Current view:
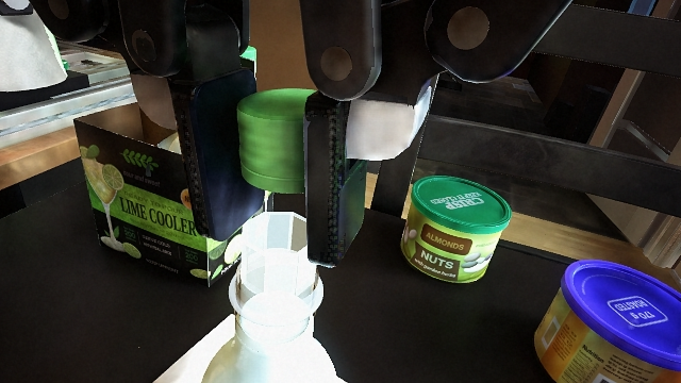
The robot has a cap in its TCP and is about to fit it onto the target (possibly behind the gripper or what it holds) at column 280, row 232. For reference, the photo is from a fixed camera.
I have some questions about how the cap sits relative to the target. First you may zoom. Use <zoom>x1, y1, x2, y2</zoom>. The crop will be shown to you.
<zoom>170, 50, 400, 280</zoom>
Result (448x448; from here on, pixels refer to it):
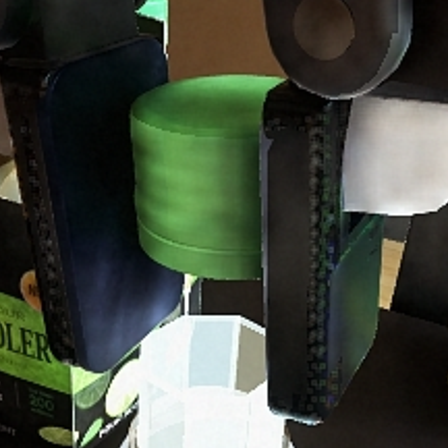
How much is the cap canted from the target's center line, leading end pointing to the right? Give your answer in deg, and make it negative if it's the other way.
+6
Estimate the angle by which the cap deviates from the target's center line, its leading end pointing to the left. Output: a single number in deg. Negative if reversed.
-6
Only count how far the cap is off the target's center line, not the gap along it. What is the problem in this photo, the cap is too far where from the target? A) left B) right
B
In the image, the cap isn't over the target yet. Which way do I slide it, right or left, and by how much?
Left, 2.4 mm
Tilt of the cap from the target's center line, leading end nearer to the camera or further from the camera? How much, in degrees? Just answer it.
1° nearer
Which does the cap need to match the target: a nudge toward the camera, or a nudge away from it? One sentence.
It needs a nudge toward the camera.
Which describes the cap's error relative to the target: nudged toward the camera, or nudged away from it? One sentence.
It's nudged away from the camera.
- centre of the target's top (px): [215, 355]
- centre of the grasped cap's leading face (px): [242, 232]
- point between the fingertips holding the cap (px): [220, 352]
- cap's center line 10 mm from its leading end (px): [240, 158]
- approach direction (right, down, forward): [-0.13, 0.86, 0.49]
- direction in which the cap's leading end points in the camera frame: [-0.03, 0.88, 0.48]
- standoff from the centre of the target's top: 16.1 mm
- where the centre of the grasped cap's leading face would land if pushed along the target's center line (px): [234, 334]
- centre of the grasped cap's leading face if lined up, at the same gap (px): [222, 249]
